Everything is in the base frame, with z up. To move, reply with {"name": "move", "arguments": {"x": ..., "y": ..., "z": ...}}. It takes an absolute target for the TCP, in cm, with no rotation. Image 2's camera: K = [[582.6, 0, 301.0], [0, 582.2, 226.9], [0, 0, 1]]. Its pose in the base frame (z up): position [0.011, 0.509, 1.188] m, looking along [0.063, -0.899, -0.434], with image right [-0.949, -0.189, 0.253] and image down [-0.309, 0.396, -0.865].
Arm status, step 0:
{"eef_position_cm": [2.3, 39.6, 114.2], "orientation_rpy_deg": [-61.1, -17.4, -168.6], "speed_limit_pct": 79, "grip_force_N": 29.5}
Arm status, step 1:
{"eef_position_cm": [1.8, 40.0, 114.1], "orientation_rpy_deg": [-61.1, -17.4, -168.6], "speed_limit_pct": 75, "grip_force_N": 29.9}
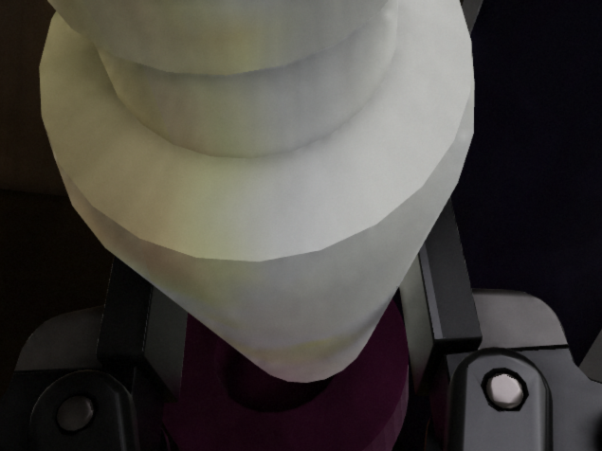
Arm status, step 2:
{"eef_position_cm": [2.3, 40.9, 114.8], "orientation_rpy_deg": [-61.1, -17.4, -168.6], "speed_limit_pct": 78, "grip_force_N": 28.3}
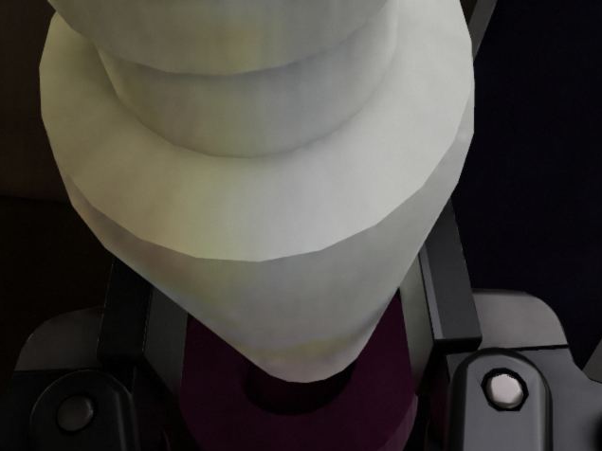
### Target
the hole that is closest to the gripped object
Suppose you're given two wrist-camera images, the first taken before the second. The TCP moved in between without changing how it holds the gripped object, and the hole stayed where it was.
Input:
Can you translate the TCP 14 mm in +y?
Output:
{"name": "move", "arguments": {"x": 2.3, "y": 42.3, "z": 114.8}}
